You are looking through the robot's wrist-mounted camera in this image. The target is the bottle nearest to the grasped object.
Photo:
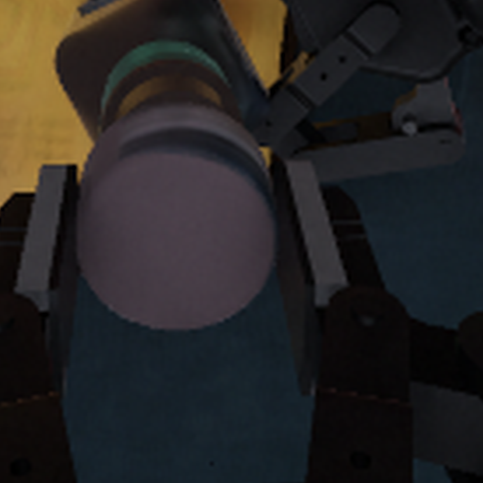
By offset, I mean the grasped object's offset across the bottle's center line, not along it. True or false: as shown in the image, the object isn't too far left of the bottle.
False
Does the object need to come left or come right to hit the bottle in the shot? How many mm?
Right, 1.4 mm
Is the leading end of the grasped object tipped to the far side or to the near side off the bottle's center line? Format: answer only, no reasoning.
Near side
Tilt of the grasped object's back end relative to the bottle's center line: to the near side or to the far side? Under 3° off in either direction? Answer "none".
Far side
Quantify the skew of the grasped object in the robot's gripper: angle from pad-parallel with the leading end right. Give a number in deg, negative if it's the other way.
0
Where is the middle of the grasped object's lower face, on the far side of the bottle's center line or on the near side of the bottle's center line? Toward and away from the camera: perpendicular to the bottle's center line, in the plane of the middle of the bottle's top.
Near side
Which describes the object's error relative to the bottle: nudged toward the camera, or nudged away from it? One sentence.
It's nudged toward the camera.
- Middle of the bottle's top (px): (177, 156)
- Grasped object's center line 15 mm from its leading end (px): (177, 228)
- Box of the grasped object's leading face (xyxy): [80, 100, 270, 272]
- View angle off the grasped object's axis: 29°
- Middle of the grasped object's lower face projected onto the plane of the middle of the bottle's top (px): (170, 148)
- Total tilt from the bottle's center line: 12°
